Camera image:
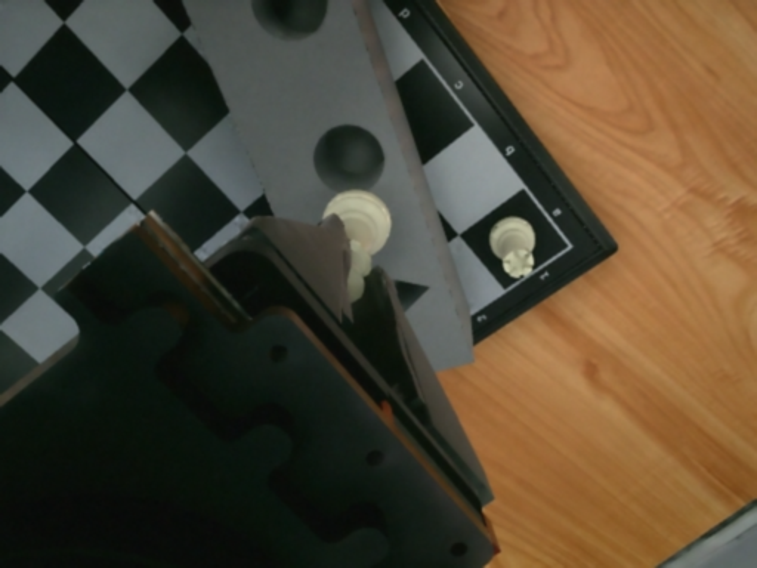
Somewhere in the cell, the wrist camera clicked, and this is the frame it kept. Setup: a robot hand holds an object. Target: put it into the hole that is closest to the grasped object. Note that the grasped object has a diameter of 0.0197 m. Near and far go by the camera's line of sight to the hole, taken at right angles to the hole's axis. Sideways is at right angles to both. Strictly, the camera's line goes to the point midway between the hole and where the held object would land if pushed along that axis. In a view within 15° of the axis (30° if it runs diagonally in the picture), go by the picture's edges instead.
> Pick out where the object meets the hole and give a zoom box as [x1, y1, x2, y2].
[280, 120, 490, 330]
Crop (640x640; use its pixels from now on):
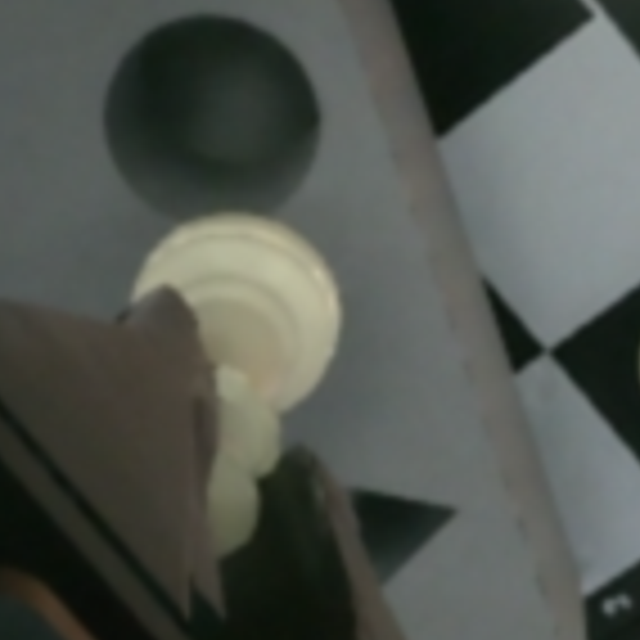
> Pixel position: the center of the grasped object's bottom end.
(238, 307)
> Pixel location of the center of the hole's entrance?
(211, 124)
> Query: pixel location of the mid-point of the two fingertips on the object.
(114, 485)
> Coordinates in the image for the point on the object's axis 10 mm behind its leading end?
(224, 353)
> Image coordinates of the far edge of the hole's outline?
(175, 221)
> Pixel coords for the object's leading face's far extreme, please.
(204, 391)
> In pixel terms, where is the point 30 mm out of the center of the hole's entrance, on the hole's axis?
(173, 206)
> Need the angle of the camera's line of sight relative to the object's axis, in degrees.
26
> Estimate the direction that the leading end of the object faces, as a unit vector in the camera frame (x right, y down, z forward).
[0.10, -0.50, 0.86]
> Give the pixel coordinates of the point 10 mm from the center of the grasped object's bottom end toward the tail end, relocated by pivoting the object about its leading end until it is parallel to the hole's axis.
(226, 344)
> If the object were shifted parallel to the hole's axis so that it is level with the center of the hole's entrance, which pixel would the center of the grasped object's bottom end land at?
(268, 213)
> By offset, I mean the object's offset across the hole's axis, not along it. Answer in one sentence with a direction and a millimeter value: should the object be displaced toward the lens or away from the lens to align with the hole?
It should be displaced 7 mm toward the lens.
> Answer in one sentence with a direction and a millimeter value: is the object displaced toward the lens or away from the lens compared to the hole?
It is displaced 7 mm away from the lens.
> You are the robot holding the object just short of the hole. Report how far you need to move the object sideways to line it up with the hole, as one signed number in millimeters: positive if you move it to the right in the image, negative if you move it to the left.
-9 mm
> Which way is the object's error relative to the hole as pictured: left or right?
Right
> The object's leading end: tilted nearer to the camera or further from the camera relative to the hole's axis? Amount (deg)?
5° nearer
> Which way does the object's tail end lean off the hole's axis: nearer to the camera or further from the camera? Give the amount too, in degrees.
5° further
